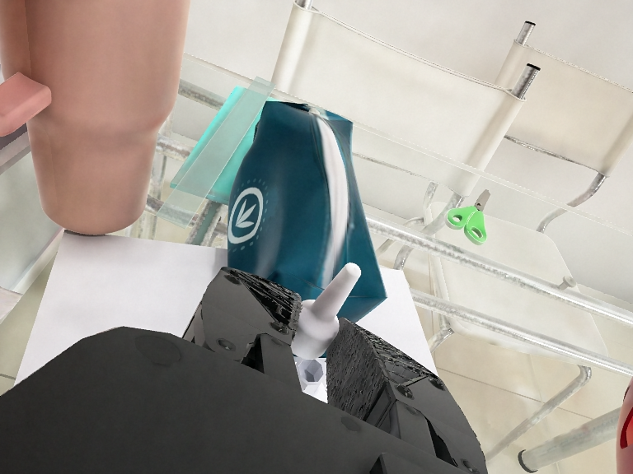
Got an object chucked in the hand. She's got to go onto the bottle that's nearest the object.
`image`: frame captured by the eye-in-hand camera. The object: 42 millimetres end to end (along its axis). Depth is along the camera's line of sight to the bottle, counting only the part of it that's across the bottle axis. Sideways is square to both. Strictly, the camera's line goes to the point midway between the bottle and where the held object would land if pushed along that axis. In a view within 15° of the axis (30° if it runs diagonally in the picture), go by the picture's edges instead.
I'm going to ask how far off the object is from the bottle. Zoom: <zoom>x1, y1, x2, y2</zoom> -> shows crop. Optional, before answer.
<zoom>250, 210, 450, 410</zoom>
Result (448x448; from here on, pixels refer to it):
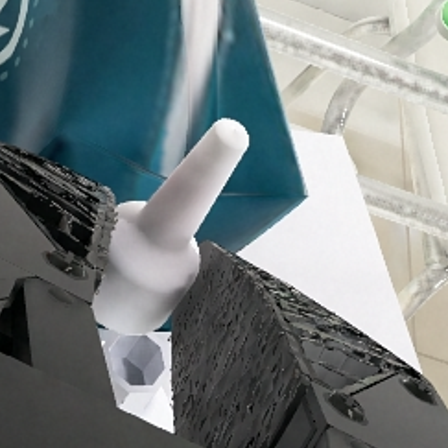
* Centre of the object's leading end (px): (118, 290)
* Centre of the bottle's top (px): (137, 358)
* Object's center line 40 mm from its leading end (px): (227, 139)
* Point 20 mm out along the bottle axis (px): (172, 310)
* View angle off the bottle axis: 32 degrees
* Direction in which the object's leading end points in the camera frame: [-0.44, 0.71, 0.54]
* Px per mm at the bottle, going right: 5.1
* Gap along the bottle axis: 0.024 m
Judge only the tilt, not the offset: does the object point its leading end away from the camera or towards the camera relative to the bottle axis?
Towards
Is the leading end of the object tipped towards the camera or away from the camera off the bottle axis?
Towards
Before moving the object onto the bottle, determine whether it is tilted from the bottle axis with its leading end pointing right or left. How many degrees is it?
Left, 2 degrees
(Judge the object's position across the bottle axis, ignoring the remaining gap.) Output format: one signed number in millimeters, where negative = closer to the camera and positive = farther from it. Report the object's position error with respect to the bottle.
-6
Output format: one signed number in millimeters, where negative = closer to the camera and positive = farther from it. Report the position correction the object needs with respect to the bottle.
6
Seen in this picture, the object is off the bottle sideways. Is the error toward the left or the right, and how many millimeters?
Toward the left, 10 mm
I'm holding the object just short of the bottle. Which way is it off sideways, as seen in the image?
Left.
